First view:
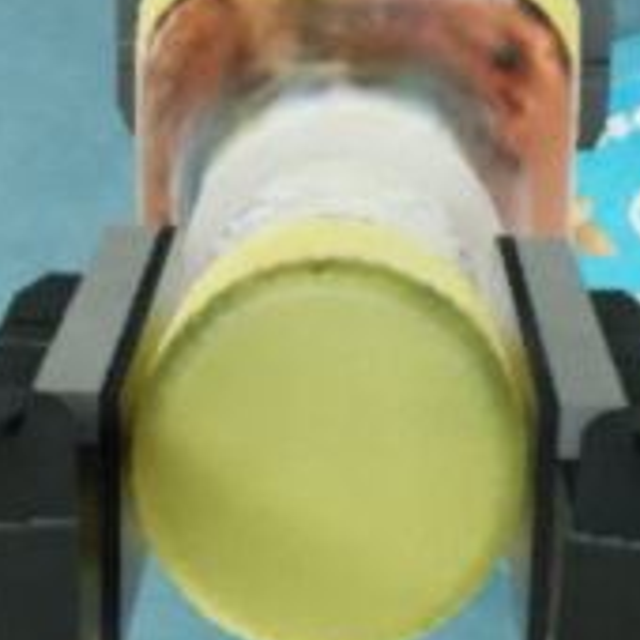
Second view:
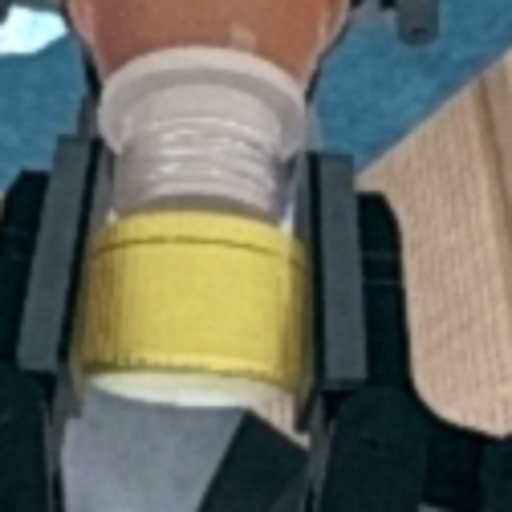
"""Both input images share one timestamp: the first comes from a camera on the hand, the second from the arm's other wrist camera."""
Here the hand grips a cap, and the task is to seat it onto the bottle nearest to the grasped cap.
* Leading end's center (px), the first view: (332, 389)
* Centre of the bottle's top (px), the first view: (336, 347)
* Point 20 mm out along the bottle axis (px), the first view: (325, 443)
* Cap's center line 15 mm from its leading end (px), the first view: (329, 440)
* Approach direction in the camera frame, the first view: [0.04, -0.12, 0.99]
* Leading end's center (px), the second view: (198, 246)
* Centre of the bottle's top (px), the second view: (198, 233)
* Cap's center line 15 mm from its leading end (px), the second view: (192, 346)
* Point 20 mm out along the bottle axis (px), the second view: (194, 358)
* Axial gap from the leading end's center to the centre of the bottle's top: 3 mm
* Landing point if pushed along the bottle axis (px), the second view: (199, 225)
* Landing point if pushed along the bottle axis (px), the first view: (334, 374)

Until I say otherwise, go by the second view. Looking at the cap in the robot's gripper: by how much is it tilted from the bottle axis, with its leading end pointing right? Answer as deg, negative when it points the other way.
2

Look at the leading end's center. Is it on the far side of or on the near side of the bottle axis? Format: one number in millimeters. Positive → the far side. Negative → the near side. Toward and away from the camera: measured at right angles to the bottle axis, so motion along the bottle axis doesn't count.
-3

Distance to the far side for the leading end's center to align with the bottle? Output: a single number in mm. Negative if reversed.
3

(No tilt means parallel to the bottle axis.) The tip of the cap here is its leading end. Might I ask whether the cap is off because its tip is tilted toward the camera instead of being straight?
Yes

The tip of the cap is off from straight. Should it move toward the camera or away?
away
